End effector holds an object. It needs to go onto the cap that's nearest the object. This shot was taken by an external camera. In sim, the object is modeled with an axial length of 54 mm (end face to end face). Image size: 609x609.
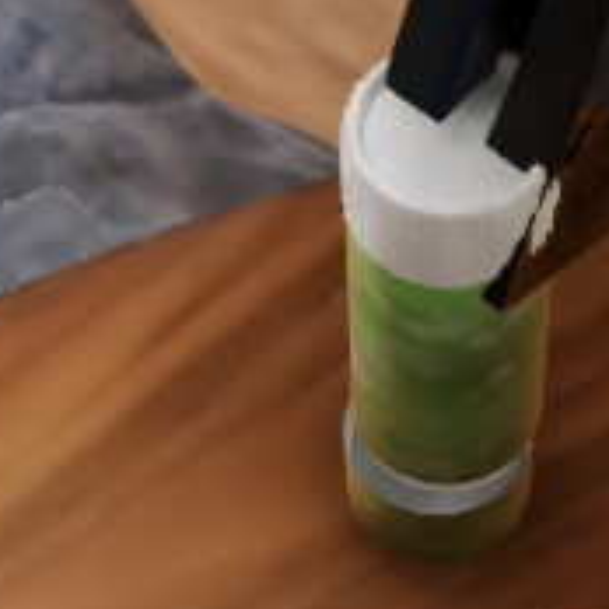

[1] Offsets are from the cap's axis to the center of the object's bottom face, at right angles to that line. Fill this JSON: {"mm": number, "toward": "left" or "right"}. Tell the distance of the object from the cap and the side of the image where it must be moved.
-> {"mm": 0.7, "toward": "left"}
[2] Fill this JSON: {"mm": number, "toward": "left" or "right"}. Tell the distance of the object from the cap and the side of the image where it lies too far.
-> {"mm": 0.7, "toward": "right"}
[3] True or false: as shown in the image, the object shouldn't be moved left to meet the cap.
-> False
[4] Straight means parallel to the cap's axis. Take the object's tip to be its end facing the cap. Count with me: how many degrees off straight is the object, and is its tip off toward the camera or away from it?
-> 3.9 degrees, toward the camera.
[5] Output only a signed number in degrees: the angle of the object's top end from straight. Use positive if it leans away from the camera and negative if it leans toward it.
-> 3.9
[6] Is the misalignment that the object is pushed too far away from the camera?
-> Yes
